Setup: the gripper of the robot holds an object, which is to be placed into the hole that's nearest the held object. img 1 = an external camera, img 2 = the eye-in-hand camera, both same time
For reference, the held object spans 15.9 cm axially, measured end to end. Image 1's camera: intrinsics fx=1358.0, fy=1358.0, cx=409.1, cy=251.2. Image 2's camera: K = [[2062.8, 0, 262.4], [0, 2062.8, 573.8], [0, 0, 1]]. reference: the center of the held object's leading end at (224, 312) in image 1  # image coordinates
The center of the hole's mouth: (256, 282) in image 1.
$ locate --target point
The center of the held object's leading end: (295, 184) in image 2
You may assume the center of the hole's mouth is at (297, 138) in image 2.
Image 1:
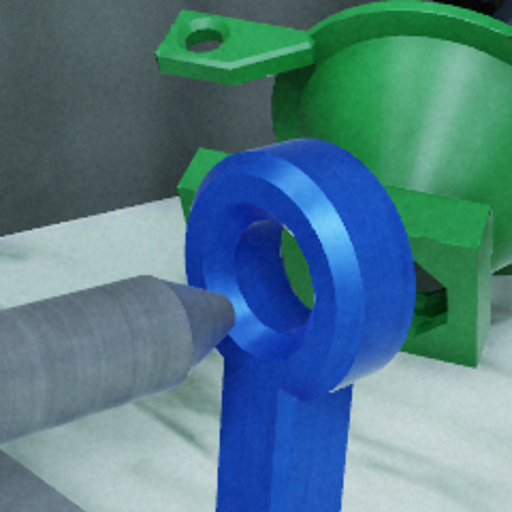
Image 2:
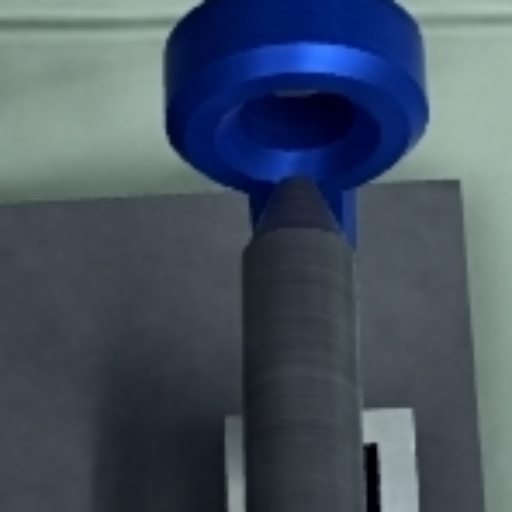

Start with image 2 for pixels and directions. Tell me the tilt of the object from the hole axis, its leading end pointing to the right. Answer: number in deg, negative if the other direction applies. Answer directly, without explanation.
+1
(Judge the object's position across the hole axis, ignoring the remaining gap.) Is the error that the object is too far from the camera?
Yes
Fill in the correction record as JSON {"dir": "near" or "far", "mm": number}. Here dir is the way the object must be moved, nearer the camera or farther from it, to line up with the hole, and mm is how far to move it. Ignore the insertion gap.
{"dir": "near", "mm": 2.5}
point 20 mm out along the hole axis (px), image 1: (104, 334)
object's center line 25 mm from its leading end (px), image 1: (19, 371)
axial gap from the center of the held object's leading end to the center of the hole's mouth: 4.1 mm
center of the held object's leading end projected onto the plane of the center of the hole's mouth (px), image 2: (294, 151)
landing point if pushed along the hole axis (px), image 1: (252, 302)
